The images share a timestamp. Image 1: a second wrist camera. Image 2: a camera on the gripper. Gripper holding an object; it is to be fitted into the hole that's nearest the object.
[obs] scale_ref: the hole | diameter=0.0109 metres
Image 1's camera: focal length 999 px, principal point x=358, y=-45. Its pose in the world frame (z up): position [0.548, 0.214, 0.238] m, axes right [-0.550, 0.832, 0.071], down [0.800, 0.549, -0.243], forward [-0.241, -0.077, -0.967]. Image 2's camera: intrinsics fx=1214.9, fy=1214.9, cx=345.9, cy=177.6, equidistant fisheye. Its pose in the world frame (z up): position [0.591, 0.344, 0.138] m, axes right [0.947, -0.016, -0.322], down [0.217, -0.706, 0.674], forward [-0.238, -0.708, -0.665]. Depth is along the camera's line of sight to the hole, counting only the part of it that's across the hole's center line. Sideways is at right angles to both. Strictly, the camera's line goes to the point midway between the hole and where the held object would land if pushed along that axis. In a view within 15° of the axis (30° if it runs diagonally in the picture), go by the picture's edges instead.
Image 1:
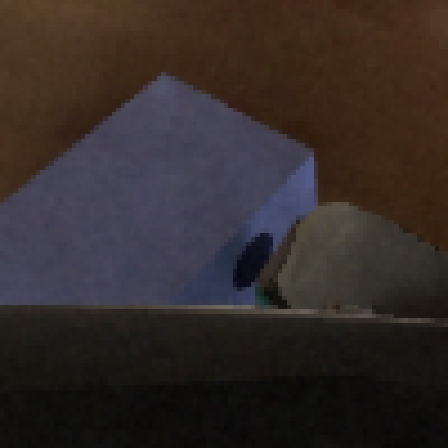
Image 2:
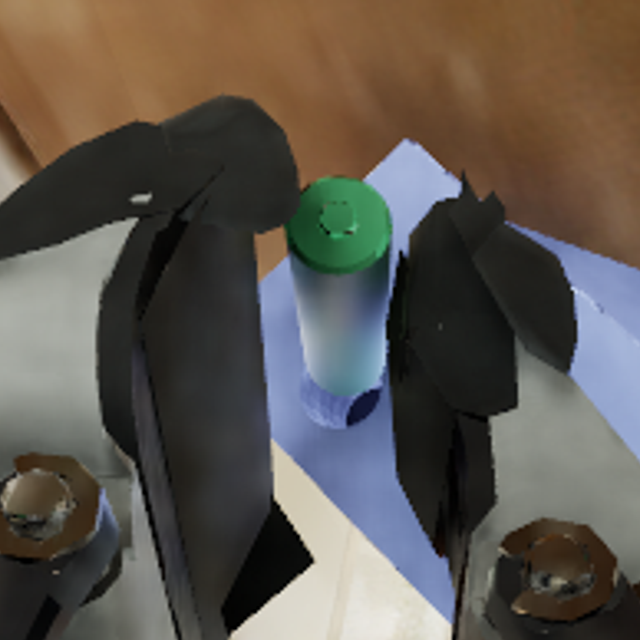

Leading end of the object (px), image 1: x=272, y=274
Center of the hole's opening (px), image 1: x=253, y=260
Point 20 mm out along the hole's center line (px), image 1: x=346, y=317
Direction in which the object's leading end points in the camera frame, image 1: [-0.75, -0.53, 0.41]
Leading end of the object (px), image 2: x=345, y=358
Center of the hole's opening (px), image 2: x=340, y=386
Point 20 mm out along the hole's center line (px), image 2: x=299, y=351
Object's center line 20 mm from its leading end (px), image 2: x=342, y=307
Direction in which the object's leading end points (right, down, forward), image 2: [0.02, 0.43, 0.90]
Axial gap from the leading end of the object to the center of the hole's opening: 2.9 mm
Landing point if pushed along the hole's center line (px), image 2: x=350, y=363
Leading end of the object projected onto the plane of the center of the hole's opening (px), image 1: x=259, y=266
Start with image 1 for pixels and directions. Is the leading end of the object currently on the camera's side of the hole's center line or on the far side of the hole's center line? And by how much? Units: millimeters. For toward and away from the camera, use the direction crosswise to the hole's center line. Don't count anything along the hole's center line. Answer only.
3.3 mm to the far side
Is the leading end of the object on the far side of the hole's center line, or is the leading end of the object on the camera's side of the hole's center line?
Far side
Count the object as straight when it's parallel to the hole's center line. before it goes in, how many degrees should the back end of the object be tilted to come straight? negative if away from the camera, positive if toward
+7°
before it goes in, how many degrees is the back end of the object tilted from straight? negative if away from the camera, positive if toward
-7°
